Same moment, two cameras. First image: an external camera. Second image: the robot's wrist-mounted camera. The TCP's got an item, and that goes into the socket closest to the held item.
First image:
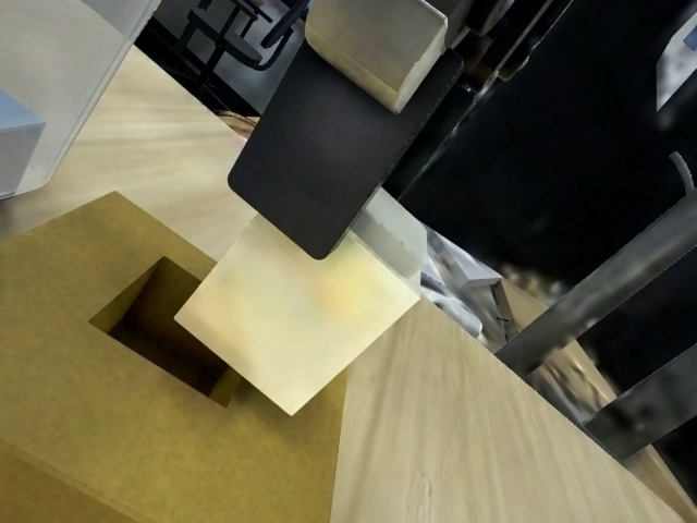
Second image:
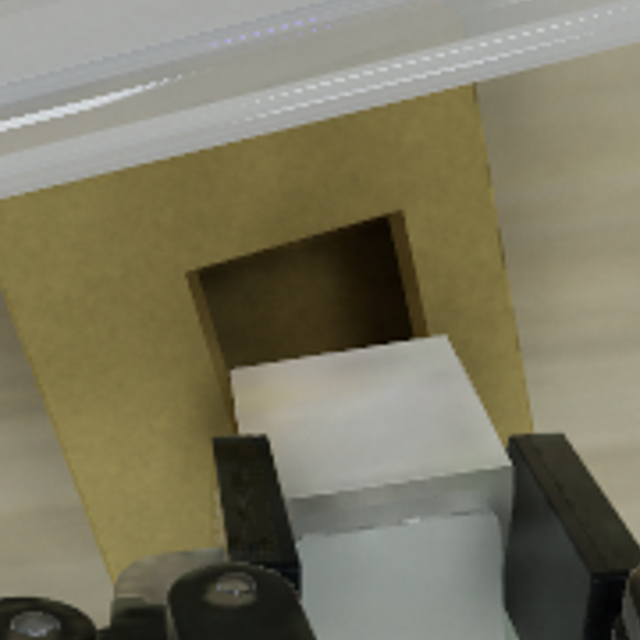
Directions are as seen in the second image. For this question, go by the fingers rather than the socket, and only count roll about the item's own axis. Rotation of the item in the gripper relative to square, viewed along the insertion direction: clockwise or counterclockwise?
Counterclockwise
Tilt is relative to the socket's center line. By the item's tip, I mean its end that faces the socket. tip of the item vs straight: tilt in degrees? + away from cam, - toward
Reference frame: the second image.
-2.1°
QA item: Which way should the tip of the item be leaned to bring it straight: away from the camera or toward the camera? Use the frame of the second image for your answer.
The tip should be leaned 2.1° away from the camera.
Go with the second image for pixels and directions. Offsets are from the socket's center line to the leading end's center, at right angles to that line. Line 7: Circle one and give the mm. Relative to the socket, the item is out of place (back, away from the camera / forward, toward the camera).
Back, away from the camera, 14 mm
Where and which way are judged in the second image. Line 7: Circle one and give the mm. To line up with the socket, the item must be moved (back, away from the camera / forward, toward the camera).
Forward, toward the camera, 14 mm
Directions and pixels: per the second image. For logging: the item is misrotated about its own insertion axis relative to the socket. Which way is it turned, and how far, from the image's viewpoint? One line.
clockwise 7.2 degrees
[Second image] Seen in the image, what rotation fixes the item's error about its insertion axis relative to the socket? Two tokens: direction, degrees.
anticlockwise 7.2
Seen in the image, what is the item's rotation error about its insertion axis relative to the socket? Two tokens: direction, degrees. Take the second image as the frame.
clockwise 7.2
